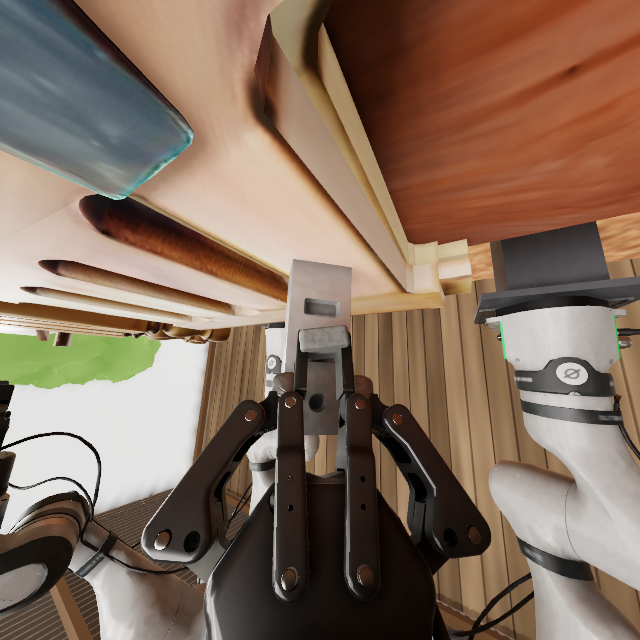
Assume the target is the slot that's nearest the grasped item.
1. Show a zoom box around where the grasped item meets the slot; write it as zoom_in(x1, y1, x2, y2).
zoom_in(260, 310, 360, 410)
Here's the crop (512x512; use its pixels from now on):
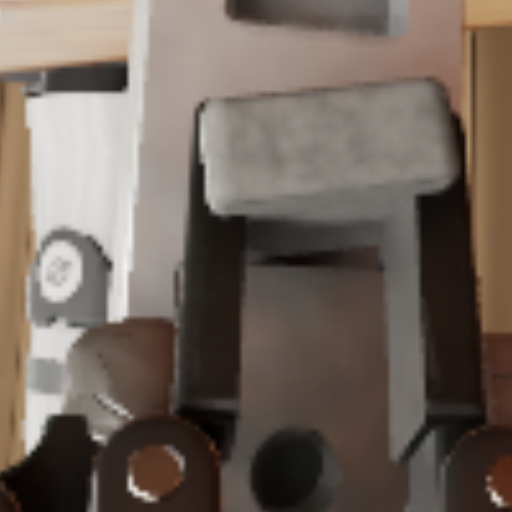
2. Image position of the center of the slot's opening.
[307, 221]
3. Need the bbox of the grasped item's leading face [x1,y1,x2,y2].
[201, 163, 399, 266]
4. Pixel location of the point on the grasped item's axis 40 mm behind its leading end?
[332, 140]
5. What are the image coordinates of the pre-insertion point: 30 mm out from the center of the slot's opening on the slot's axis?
[361, 210]
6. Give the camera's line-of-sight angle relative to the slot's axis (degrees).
13 degrees
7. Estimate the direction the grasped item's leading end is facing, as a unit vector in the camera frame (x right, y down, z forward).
[-0.09, 0.34, 0.94]
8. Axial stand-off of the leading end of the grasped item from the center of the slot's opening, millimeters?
Hard to tell from nearly end-on: about 0 to 12 mm. A look from the side would help.
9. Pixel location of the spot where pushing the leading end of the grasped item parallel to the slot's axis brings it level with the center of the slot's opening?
[290, 216]
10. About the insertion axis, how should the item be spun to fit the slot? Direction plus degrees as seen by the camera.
CW 9°
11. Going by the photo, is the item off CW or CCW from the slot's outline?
It's off 9° CCW.
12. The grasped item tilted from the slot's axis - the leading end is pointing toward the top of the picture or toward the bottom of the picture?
down
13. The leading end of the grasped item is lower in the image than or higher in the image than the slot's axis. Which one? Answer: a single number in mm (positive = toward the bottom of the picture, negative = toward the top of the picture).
-0.8
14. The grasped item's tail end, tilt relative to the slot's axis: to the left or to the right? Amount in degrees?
left, 7 degrees
